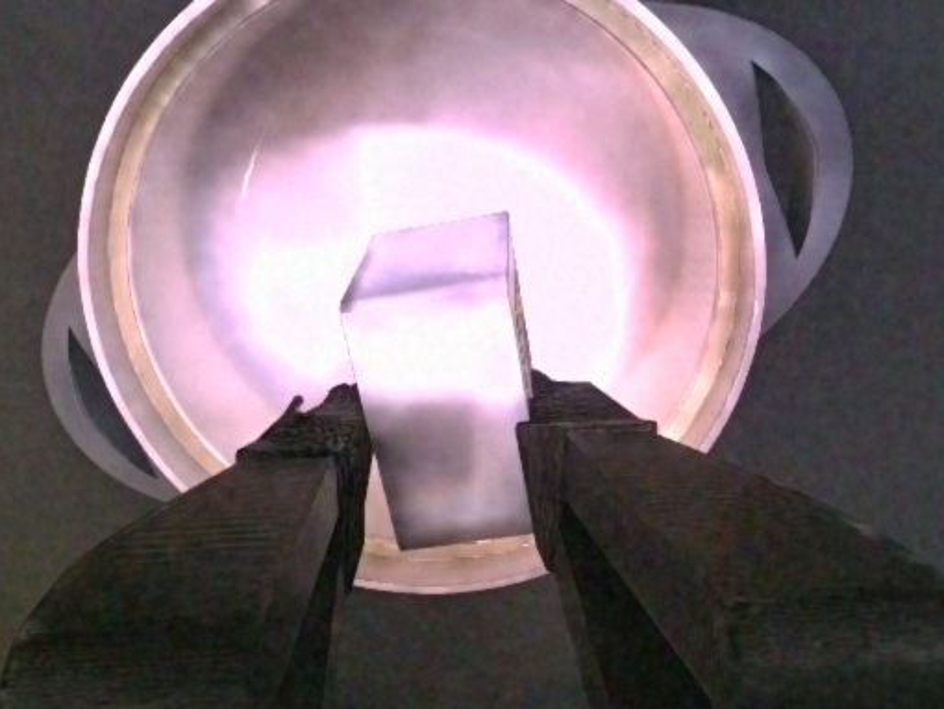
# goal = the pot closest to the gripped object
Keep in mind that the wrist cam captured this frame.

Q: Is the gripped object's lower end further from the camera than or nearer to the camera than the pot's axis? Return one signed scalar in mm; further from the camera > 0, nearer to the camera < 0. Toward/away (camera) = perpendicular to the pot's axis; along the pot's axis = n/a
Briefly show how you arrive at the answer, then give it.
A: Leading end at [462, 331], pot at [416, 312]
Gap along the axis ≈ 3.1 mm
Pushed straight in, it lands at [462, 325]
Its miss has a component of 6.5 px further from the camera
Scale that way ≈ 5.51 px/mm
Offset = 6.5 / 5.51 = 1.2 mm
So: 1.2
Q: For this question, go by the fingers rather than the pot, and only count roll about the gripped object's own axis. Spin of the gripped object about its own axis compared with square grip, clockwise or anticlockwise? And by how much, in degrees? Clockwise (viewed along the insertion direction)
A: 10 degrees anticlockwise
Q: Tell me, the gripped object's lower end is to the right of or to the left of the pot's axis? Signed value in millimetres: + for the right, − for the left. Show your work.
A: Leading end at [462, 331], pot at [416, 312]
Gap along the axis ≈ 3.1 mm
Pushed straight in, it lands at [462, 325]
Its miss has a component of 47.3 px to the right
Scale that way ≈ 5.79 px/mm
Offset = 47.3 / 5.79 = 8.2 mm
So: 8.2
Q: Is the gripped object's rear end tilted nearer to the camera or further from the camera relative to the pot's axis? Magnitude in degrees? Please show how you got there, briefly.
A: If it were straight, the gripped object would be seen about 20° from end-on
It's seen about 21° from end-on
Its rear end leans 21 - 20 = 1° further from the camera, so its leading end points nearer to the camera
So: 1 degree further
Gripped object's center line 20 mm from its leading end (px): [455, 379]
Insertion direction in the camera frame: [0.06, -0.45, 0.89]
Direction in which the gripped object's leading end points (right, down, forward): [0.08, -0.47, 0.88]
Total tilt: 2 degrees
